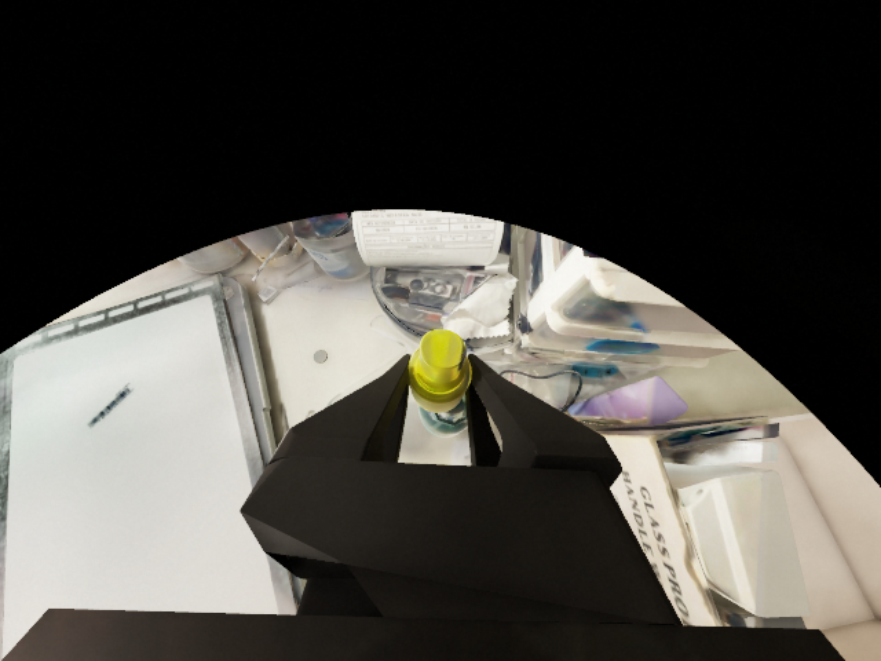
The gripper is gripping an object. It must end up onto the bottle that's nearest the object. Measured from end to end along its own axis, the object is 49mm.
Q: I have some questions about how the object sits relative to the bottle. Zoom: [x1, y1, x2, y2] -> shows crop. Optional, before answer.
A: [370, 310, 520, 460]
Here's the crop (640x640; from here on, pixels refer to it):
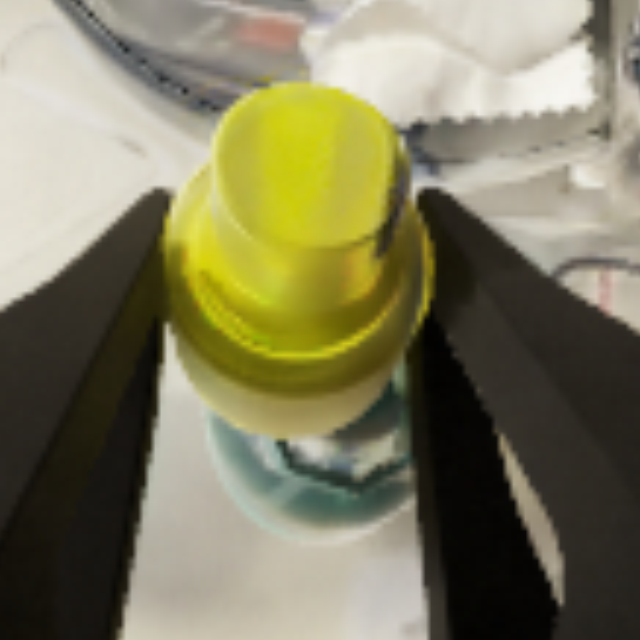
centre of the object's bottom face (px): [286, 317]
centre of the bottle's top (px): [349, 394]
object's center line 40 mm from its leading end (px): [305, 202]
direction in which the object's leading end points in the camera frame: [-0.05, 0.44, 0.90]
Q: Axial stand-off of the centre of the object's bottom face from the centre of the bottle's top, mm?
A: Can't tell exactly when looking along the axis: roughly 6 to 22 mm. A side view would help.
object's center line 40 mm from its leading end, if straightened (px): [307, 244]
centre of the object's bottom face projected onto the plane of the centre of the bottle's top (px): [283, 329]
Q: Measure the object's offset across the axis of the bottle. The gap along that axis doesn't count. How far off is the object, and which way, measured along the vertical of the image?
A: 8.1 mm toward the top
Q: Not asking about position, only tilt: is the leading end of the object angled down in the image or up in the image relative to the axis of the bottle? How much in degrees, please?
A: down, 6°
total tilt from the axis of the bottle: 6°
